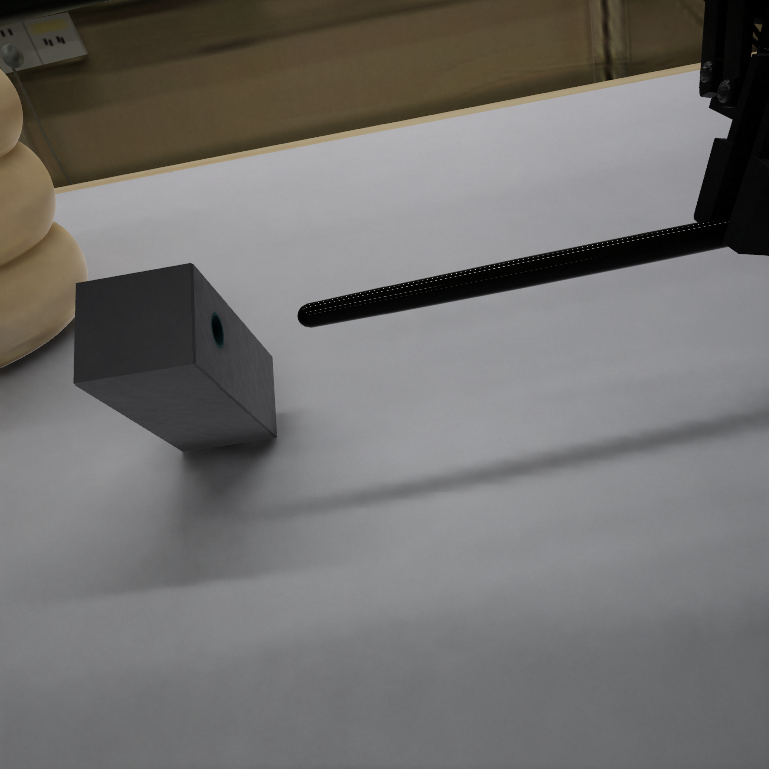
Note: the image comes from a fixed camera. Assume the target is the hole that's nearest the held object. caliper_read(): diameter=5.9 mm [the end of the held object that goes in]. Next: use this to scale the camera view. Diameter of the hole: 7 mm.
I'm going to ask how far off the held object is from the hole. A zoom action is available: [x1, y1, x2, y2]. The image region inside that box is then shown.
[180, 210, 420, 450]
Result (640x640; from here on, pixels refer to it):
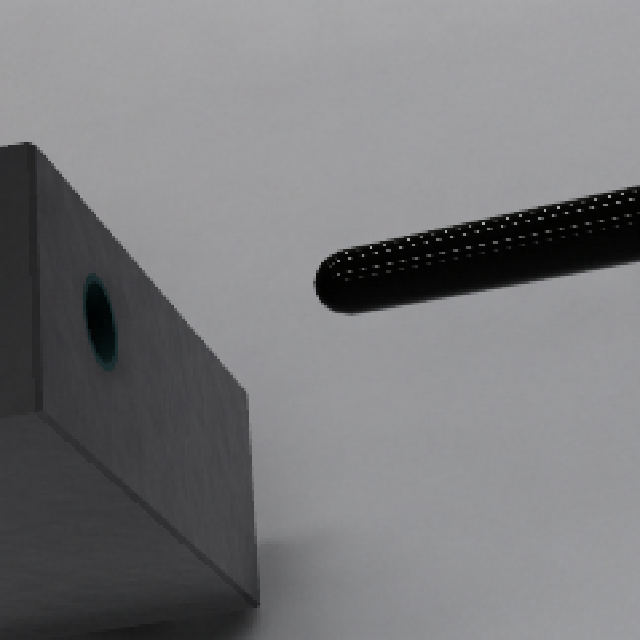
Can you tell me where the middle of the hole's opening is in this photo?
x=100, y=322
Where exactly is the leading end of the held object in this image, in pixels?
x=315, y=289
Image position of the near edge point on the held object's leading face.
x=312, y=289
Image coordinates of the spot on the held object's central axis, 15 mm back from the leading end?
x=490, y=253
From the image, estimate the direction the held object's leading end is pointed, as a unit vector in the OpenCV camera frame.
[-0.98, 0.20, 0.02]
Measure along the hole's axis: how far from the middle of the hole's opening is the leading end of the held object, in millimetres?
19 mm
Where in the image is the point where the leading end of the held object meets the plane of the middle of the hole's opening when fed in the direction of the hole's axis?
x=102, y=324
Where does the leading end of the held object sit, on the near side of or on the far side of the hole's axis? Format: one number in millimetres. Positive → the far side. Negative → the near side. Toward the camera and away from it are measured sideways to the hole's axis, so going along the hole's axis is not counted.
0
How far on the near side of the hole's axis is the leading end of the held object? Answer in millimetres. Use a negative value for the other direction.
0
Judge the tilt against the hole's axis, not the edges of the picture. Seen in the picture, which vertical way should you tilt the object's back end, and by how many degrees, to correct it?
Down, 2°
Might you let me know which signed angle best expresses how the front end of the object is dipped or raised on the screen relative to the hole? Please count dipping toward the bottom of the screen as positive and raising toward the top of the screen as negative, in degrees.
+2°
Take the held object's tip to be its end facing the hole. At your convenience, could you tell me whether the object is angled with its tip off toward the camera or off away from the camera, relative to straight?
Toward
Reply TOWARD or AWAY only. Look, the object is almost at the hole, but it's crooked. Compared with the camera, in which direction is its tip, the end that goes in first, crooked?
TOWARD
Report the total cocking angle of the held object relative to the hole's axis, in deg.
7
